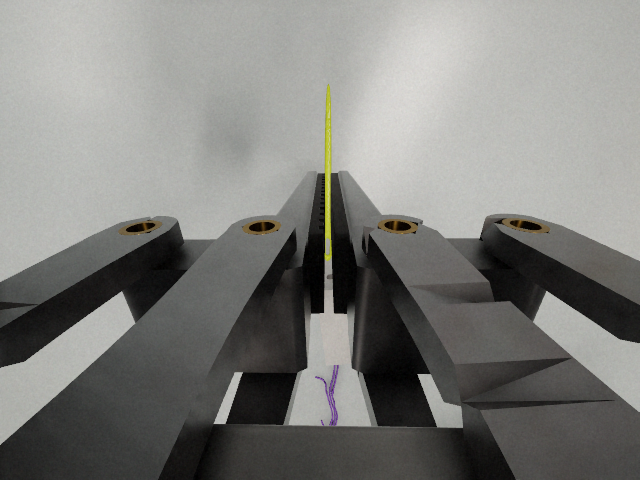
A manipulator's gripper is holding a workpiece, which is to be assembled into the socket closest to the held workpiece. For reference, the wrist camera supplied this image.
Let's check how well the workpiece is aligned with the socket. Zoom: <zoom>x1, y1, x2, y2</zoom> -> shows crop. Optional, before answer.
<zoom>270, 190, 370, 290</zoom>
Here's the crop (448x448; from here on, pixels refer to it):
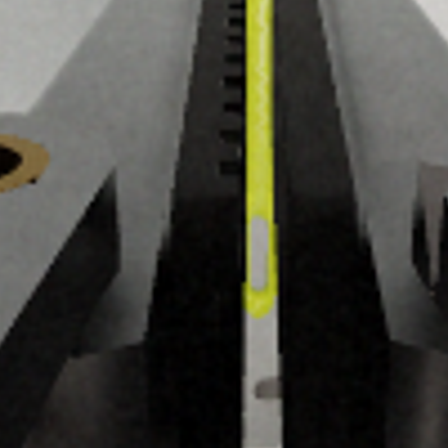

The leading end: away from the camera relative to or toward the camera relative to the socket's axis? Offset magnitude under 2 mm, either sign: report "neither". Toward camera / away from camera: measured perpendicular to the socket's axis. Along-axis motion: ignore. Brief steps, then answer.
Leading end at [258, 316], socket at [281, 387]
Gap along the axis ≈ 6.6 mm
Pushed straight in, it lands at [264, 369]
Its miss has a component of 20.0 px away from the camera
Scale that way ≈ 5.01 px/mm
Offset = 20.0 / 5.01 = 4.0 mm
Answer: away
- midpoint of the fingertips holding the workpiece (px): [258, 35]
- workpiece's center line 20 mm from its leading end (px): [258, 140]
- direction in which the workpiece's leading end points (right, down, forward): [0.01, 0.91, 0.42]
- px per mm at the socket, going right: 9.5
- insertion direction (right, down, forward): [0.11, 0.90, 0.41]
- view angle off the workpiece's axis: 61°
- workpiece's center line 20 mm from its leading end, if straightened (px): [238, 141]
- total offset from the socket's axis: 4.3 mm
